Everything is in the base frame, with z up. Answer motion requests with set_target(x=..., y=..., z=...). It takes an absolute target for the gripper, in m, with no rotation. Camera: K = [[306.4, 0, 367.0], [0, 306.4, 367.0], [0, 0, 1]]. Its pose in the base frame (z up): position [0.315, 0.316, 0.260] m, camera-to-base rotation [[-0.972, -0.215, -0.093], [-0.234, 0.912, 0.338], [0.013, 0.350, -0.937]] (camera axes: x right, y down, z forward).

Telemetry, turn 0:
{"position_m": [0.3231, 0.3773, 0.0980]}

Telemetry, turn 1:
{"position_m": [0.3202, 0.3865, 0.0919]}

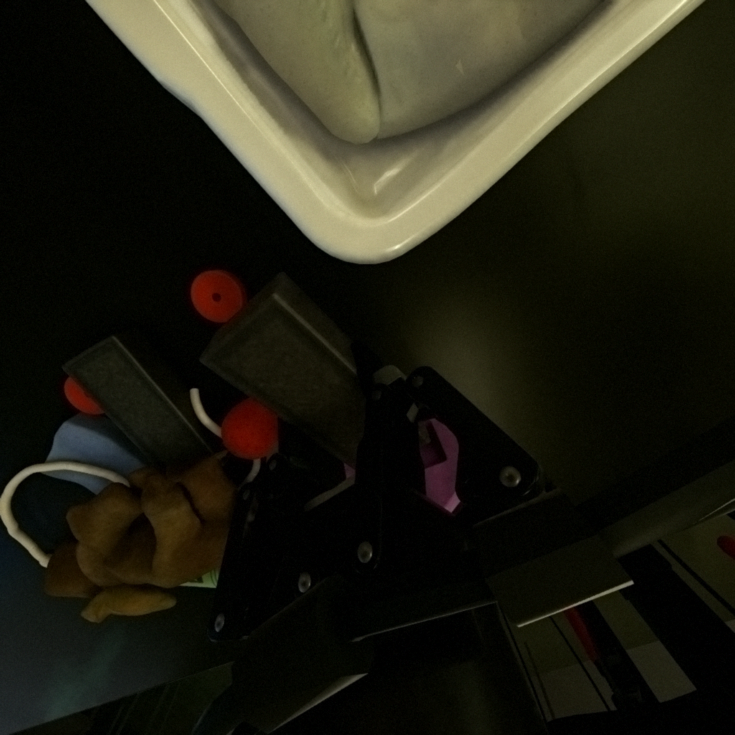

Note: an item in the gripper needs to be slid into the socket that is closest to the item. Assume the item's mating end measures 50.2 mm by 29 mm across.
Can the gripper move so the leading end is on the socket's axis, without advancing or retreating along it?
set_target(x=0.3182, y=0.3865, z=0.0942)
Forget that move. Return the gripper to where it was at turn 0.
set_target(x=0.3231, y=0.3773, z=0.0980)
